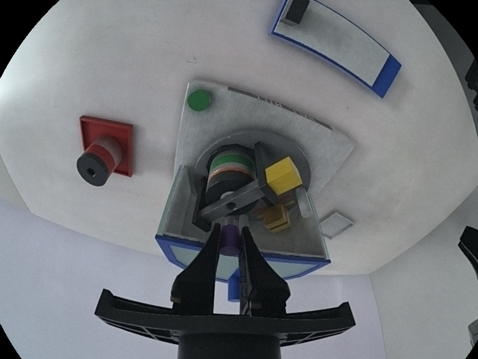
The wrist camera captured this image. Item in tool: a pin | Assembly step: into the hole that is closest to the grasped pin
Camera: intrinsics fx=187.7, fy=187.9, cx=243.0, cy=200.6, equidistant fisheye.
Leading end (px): x=230, y=217
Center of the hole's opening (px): x=231, y=206
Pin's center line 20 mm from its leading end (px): x=230, y=235
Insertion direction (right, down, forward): [-0.01, -0.74, 0.67]
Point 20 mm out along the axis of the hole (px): x=230, y=223
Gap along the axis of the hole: 10.3 mm
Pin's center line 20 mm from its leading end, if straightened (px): x=230, y=236
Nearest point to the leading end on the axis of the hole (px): x=231, y=215
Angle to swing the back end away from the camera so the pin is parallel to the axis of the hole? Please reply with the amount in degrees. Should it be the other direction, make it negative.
3
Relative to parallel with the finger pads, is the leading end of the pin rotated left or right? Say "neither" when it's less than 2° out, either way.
neither
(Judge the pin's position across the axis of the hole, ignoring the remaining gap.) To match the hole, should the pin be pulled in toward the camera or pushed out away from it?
Pulled in
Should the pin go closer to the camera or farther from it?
Closer
